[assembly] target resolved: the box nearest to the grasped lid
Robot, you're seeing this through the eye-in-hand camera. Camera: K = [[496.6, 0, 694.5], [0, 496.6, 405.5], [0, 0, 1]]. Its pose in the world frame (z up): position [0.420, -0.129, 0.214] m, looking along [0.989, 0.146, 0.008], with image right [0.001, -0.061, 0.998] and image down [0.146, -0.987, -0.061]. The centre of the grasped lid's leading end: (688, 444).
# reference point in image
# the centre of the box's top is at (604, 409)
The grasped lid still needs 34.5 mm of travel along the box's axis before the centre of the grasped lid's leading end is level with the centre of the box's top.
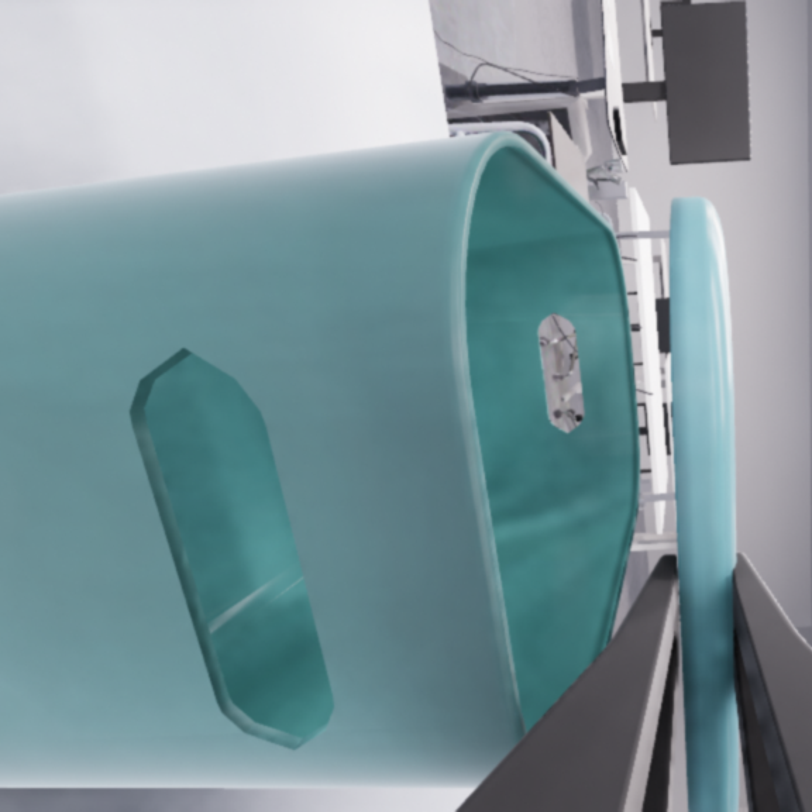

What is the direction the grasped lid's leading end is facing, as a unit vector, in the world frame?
[0.01, 0.03, -1.00]

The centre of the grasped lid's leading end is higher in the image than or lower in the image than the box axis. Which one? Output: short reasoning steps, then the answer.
Leading end at (688, 444), box at (604, 409)
Gap along the axis ≈ 34.5 mm
Pushed straight on, it lands at (610, 448)
Its miss has a component of 39.9 px down in the image
Scale that way ≈ 2.31 px/mm
Offset = 39.9 / 2.31 = 17.3 mm
Final answer: Lower

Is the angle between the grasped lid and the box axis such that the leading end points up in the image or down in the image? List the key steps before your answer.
Leading end at (688, 444)
10 mm back along its center line: (710, 443)
If it were straight, that would be at (710, 442)
The difference has a component of 0.7 px down in the image
At about 2.26 px/mm, that's 0.7 / 2.26 = 0.3 mm
Its tail end leans asin(0.3 / 10) = 2° that way, so its leading end points up in the image
Final answer: Up

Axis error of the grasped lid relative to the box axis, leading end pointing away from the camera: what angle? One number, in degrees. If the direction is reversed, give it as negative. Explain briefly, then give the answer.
If it were straight, the grasped lid would be seen about 89° from end-on
It's seen about 89° from end-on
Its tail end leans 89 - 89 = 0°
Final answer: 0

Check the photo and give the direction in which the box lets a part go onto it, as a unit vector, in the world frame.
[0.00, 0.00, -1.00]

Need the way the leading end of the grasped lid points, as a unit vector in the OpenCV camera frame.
[-1.00, 0.03, 0.00]

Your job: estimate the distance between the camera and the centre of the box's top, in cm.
21.4 cm

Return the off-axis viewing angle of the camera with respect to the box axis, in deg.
80°
